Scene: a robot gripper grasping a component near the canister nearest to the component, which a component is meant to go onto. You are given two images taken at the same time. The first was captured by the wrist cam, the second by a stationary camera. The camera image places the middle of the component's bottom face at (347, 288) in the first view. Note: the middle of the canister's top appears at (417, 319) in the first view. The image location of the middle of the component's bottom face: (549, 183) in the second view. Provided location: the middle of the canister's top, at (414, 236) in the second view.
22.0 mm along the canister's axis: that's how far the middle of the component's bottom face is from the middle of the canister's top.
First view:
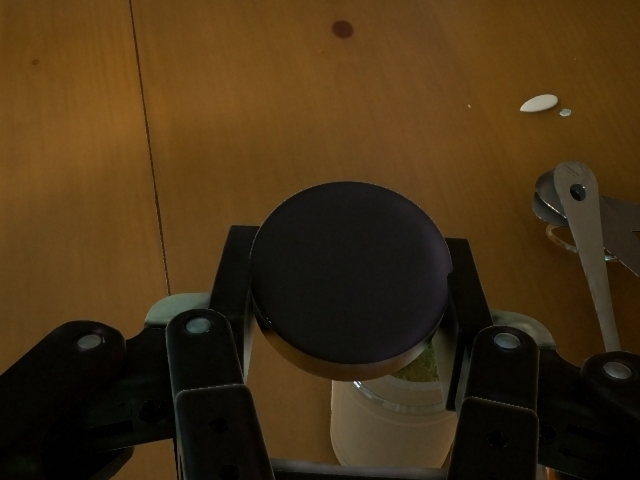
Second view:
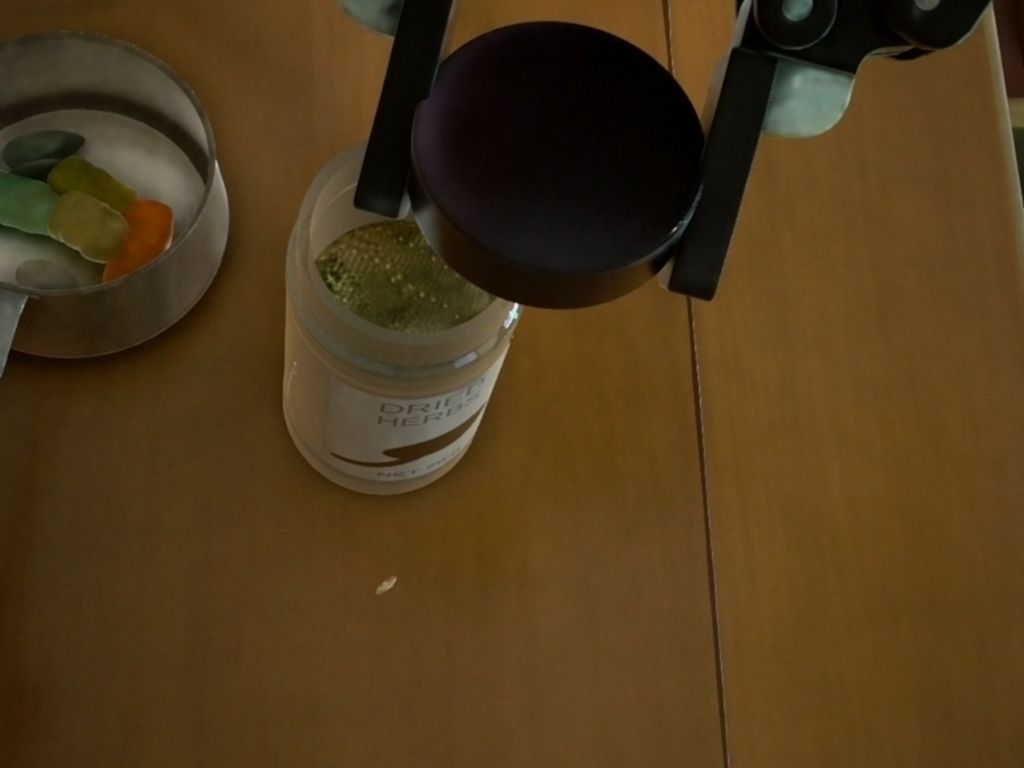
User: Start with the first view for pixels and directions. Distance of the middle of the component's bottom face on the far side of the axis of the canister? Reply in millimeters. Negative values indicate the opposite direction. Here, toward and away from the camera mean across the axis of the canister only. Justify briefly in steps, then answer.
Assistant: The first view: lower end at (347, 288), canister at (417, 319)
The second view: lower end at (549, 183), canister at (414, 236)
Let g be the gap along the axis, d the offset away from the first view's camera, and s the offset to the right in the first view
s ≈ -17.6 mm
In the first view it looks 2.9 mm out along the axis: 0.48 g + 0.87 d + 0.08 s = 2.9
In the second view it looks 12.1 mm out along the axis: 0.42 g - 0.89 d + 0.2 s = 12.1
Solving: g = 22.0 mm, d = -7.2 mm
Answer: -7.2
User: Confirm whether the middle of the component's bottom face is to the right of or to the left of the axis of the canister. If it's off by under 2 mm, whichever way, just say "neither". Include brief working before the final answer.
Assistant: Lower end at (347, 288), canister at (417, 319)
Gap along the axis ≈ 22.0 mm
Pushed straight on, it lands at (344, 332)
Its miss has a component of 69.5 px to the left
Scale that way ≈ 3.94 px/mm
Offset = 69.5 / 3.94 = 17.6 mm
Answer: left
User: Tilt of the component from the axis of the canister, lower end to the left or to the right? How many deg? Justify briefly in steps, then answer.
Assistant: Lower end at (347, 288)
10 mm back along its center line: (350, 269)
If it were straight, that would be at (349, 265)
The difference has a component of 1.9 px to the right
At about 4.61 px/mm, that's 1.9 / 4.61 = 0.4 mm
Its tail end leans asin(0.4 / 10) = 2° that way, so its lower end points to the left
Answer: 2 deg left
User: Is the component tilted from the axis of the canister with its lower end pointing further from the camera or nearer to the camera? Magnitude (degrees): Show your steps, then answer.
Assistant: If it were straight, the component would be seen about 30° from end-on
It's seen about 25° from end-on
Its tail end leans 30 - 25 = 5° nearer to the camera, so its lower end points further from the camera
Answer: 5 deg further
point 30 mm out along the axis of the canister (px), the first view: (432, 256)
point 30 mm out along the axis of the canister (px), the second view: (431, 152)
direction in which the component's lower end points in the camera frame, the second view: [-0.13, 0.42, 0.90]
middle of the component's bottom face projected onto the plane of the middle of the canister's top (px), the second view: (528, 241)
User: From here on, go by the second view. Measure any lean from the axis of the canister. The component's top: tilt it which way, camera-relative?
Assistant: Toward the camera.
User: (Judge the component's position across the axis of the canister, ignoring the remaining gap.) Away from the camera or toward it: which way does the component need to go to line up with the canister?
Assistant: toward
